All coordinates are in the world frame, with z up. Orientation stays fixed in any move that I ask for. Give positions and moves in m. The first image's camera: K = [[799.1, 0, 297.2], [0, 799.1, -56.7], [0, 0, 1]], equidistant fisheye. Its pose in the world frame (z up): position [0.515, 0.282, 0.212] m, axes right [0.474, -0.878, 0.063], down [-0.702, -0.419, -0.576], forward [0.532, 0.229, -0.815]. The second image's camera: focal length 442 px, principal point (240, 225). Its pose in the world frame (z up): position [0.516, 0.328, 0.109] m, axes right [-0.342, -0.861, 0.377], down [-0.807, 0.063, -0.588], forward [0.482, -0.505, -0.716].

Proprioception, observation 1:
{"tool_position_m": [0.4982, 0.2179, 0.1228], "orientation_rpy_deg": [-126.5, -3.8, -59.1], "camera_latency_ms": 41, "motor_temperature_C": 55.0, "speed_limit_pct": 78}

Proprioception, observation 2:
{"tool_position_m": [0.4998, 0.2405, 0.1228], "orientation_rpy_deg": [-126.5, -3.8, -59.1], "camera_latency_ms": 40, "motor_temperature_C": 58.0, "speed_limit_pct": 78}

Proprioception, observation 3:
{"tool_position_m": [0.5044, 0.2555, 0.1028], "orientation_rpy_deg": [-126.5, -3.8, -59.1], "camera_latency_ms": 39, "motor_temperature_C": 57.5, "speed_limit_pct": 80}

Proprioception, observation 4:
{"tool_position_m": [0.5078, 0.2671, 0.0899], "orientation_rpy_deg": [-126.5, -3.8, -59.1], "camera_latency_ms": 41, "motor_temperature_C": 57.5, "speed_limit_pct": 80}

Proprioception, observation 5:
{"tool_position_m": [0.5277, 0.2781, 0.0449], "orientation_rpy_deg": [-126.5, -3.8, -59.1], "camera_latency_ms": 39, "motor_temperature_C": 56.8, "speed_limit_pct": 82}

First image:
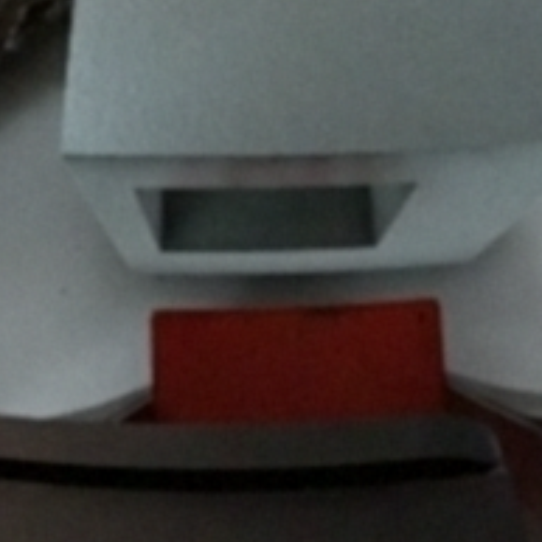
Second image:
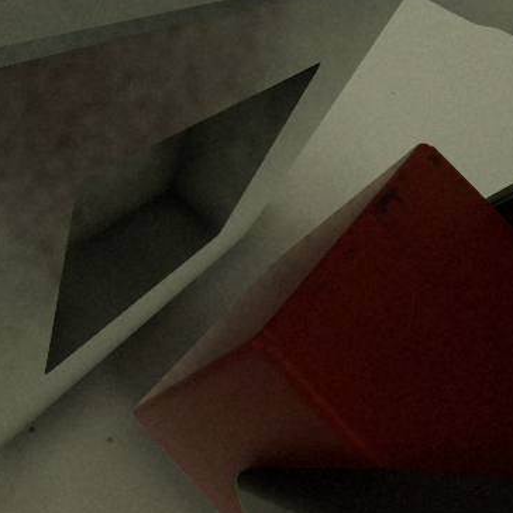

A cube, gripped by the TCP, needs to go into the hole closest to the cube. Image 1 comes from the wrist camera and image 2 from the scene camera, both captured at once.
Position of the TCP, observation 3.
[0.5044, 0.2555, 0.1028]
